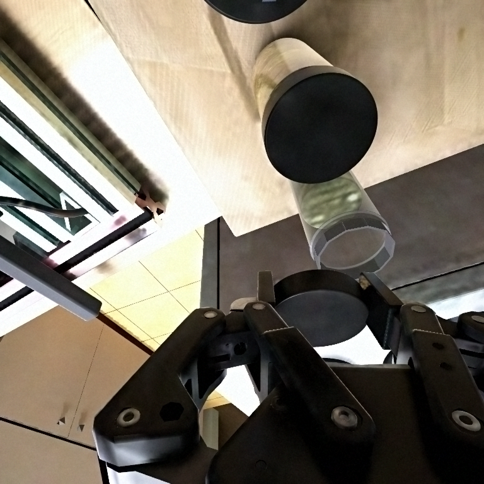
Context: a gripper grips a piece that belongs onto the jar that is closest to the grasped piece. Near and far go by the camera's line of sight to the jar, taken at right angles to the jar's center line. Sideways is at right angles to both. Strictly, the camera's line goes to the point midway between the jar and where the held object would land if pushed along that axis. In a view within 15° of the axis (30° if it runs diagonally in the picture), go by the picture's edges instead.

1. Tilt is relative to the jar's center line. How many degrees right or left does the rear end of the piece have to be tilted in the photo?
5° right.
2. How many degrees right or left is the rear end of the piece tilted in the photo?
5° left.
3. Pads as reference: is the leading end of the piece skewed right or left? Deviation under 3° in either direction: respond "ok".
ok
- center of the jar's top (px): [355, 256]
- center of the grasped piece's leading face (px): [314, 301]
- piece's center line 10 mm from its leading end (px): [316, 317]
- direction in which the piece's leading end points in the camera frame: [0.04, -0.67, 0.74]
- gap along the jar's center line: 0.023 m
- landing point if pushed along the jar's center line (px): [304, 269]
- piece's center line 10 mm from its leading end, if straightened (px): [318, 317]
